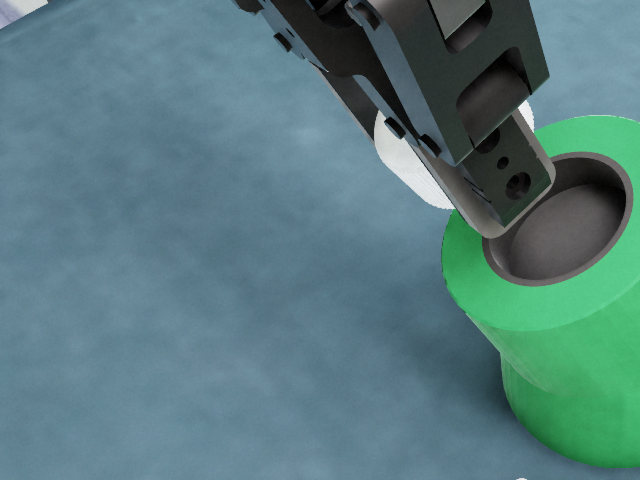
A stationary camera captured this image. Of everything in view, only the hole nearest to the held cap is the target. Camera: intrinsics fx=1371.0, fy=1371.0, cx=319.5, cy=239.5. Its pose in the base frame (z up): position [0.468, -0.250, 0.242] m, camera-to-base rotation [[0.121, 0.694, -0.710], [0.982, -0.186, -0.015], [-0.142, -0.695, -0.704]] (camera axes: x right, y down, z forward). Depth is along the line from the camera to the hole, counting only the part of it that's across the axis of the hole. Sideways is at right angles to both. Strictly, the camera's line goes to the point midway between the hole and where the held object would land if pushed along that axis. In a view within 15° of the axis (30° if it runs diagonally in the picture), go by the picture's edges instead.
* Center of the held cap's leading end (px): (472,147)
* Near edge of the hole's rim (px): (589,261)
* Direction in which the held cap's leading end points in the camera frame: [0.60, 0.46, 0.65]
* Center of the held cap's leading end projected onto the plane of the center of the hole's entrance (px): (514,202)
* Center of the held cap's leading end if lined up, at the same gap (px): (514,161)

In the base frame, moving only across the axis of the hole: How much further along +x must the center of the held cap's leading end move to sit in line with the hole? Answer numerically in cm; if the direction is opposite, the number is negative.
+1.09

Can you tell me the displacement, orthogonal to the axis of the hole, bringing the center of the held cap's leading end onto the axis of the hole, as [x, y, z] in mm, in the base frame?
[10.9, 7.5, 3.4]

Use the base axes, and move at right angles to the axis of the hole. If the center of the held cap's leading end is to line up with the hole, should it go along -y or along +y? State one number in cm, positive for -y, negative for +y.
-0.75

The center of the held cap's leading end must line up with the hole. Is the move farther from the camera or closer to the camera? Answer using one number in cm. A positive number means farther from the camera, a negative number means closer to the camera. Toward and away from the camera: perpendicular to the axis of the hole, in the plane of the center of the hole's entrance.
-1.25

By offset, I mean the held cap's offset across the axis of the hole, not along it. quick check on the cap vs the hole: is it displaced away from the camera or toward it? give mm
away from the camera, 12.5 mm

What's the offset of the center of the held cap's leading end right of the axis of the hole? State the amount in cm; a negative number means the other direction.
-0.56

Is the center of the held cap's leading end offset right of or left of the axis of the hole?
Left

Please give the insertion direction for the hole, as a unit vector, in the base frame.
[0.00, 0.41, -0.91]

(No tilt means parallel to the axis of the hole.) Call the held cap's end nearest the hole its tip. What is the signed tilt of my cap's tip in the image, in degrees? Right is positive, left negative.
6°

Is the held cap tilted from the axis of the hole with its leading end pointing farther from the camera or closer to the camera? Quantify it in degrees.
3° farther

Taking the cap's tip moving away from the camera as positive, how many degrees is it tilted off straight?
3°
